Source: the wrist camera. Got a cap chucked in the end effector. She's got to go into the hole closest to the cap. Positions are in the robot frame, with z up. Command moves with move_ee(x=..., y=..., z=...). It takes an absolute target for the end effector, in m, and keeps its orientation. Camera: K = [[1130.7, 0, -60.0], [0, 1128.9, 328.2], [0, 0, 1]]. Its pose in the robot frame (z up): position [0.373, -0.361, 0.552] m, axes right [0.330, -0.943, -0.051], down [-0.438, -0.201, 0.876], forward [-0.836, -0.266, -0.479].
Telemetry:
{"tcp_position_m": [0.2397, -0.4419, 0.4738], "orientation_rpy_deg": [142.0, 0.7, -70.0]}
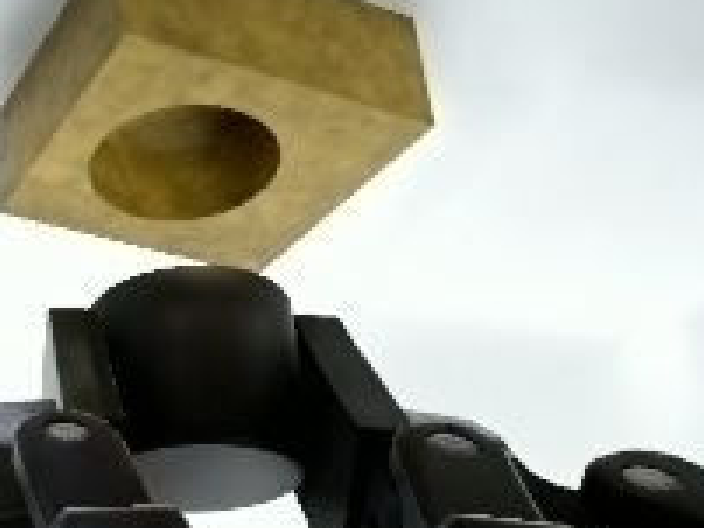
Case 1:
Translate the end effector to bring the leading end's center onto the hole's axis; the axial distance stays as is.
move_ee(x=0.2361, y=-0.4451, z=0.4738)
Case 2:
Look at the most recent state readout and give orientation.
[142.0, 0.7, -70.0]
